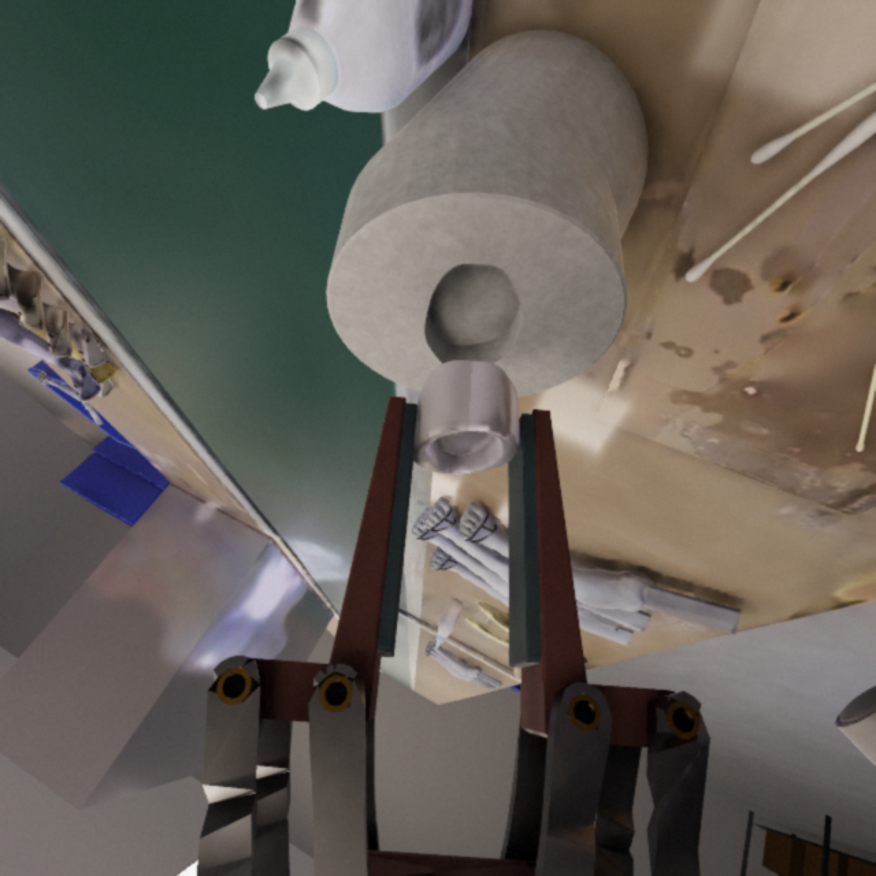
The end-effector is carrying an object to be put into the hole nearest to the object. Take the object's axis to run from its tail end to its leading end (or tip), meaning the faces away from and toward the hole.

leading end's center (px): (466, 403)
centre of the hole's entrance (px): (472, 325)
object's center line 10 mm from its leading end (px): (465, 436)
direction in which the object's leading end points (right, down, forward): [0.07, -0.93, 0.36]
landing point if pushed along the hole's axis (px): (471, 325)
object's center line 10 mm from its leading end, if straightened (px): (464, 434)
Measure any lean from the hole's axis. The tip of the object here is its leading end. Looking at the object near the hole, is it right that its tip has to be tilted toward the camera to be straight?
No
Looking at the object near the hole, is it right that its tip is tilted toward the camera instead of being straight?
Yes
